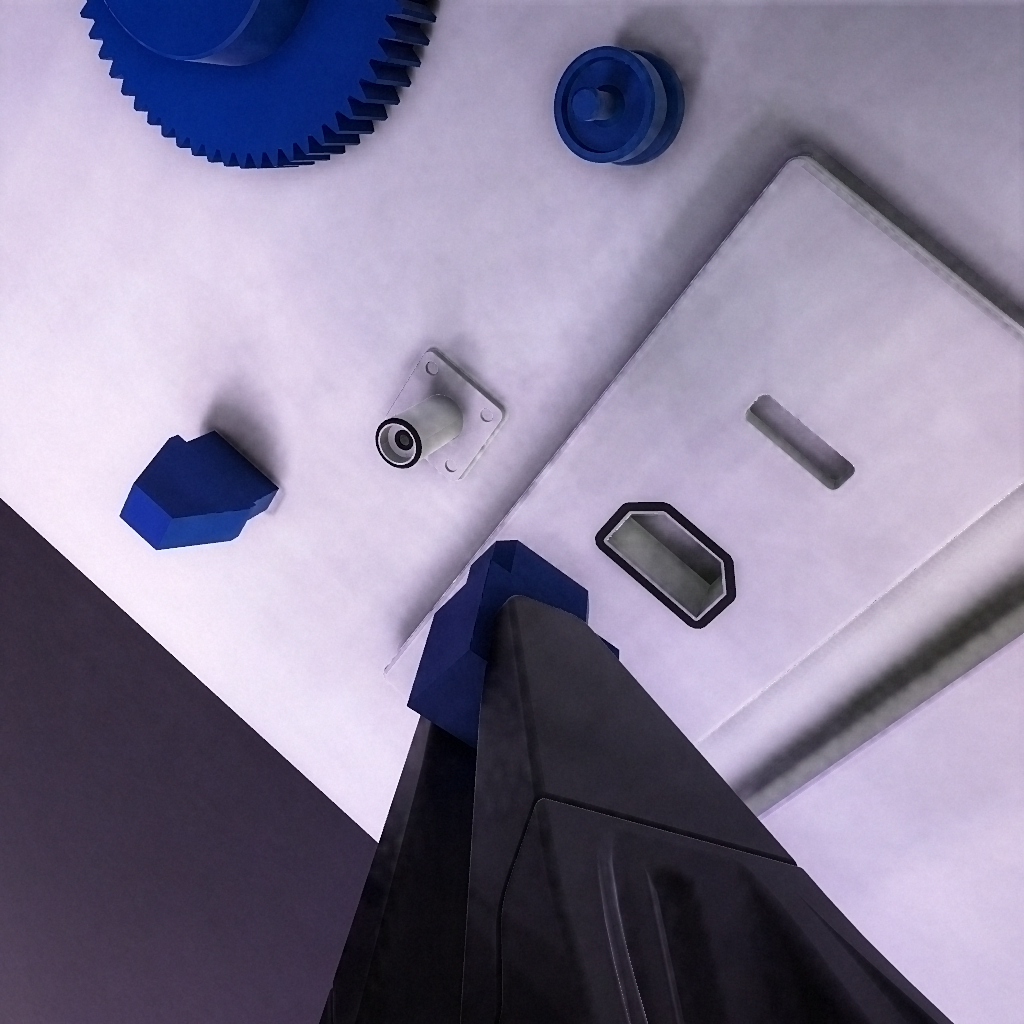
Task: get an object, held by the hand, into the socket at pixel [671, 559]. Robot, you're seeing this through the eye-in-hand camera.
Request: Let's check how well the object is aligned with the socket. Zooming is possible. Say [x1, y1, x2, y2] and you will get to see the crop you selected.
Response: [350, 300, 790, 740]
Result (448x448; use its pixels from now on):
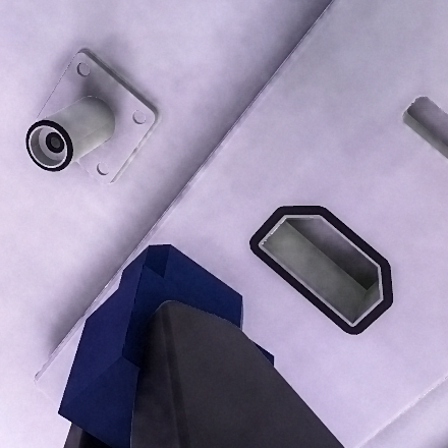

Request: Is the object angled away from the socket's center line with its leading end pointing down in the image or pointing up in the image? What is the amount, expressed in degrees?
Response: up, 10.3°

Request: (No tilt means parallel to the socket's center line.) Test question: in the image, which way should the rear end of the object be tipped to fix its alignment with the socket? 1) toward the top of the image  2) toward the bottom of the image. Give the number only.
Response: 1

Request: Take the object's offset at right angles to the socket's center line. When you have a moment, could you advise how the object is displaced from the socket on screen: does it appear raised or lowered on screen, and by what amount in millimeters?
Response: Raised, 4 mm
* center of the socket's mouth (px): (326, 264)
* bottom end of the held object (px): (188, 287)
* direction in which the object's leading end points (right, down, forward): [0.12, -0.55, 0.82]
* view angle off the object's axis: 38.9°
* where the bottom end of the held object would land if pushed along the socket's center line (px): (240, 225)
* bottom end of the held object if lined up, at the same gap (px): (287, 333)
